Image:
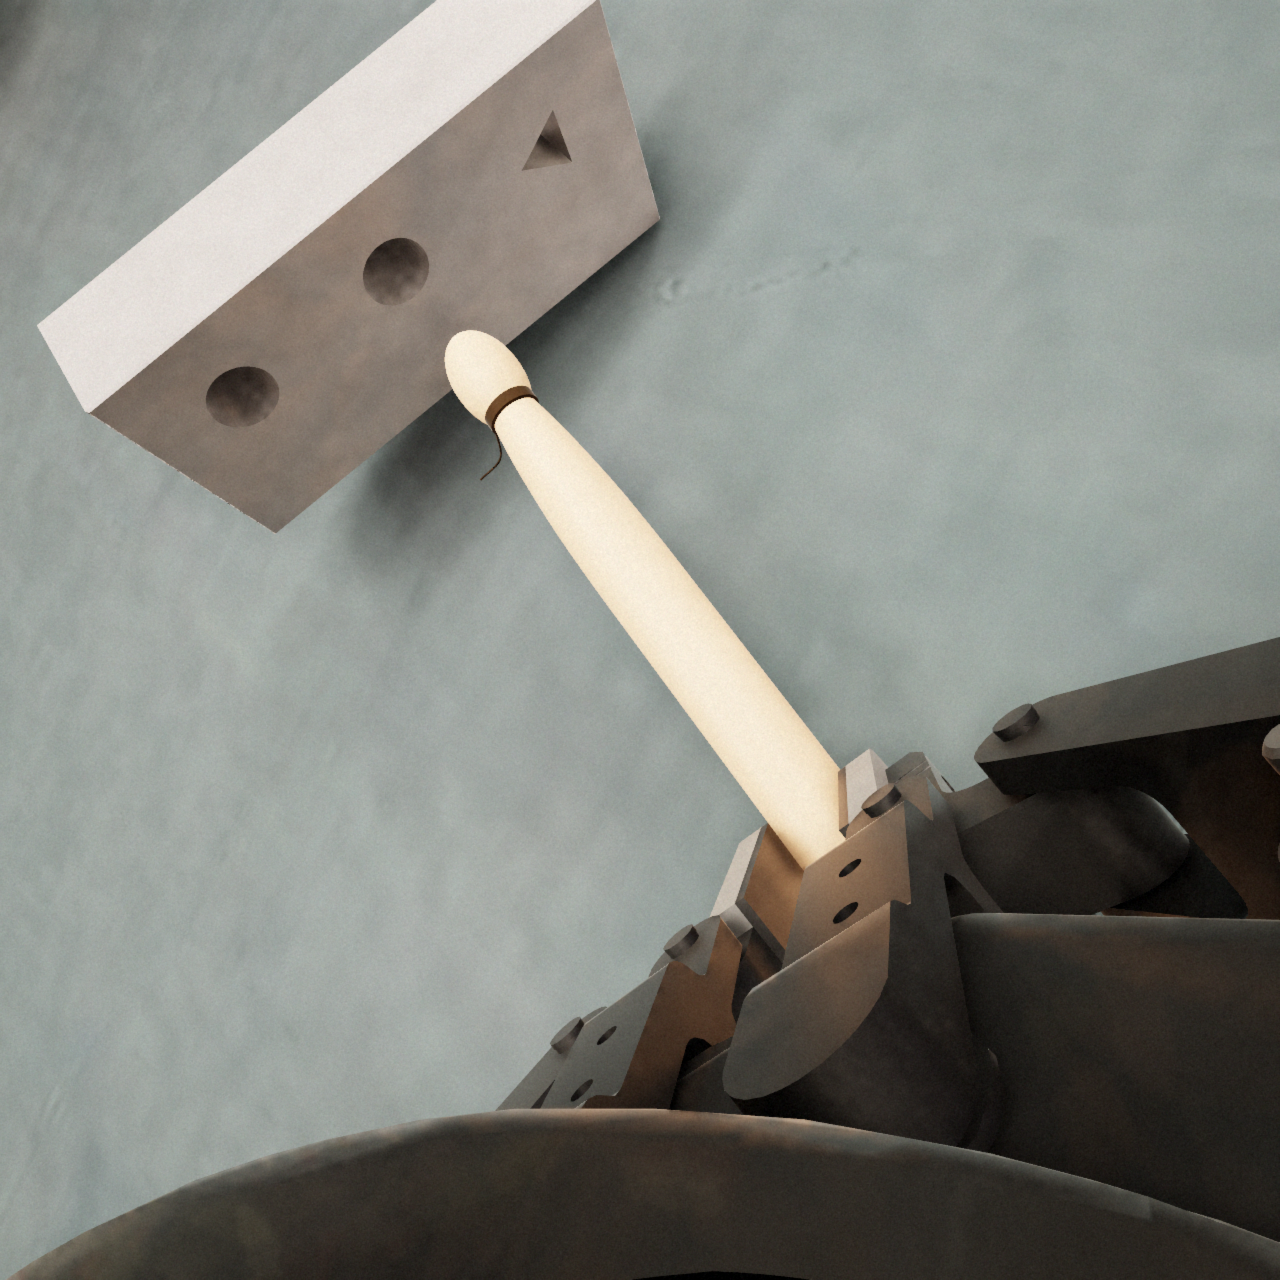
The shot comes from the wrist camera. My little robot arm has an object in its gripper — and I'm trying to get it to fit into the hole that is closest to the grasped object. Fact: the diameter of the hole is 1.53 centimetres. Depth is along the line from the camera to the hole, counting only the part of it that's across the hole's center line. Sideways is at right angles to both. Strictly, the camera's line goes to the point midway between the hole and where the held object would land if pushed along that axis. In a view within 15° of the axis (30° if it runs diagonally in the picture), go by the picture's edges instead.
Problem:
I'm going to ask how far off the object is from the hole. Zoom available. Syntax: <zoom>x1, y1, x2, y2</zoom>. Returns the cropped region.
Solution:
<zoom>340, 220, 710, 590</zoom>
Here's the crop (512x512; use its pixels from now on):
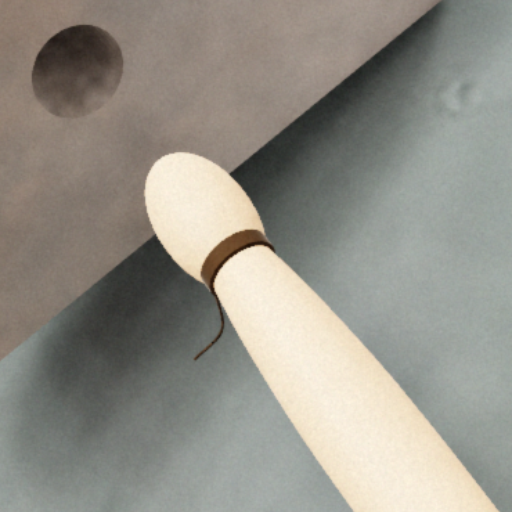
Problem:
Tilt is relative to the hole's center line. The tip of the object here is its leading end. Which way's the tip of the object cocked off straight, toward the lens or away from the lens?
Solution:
Toward
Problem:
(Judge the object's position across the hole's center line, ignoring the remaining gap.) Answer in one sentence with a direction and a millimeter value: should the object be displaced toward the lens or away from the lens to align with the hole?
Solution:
It should be displaced 2.0 mm toward the lens.
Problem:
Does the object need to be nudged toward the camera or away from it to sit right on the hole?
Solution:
Toward it
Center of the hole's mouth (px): [78, 72]
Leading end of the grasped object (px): [163, 165]
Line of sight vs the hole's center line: 40 degrees
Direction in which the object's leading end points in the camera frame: [-0.58, -0.78, 0.22]
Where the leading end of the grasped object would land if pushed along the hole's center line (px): [87, 79]
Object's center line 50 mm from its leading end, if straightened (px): [355, 382]
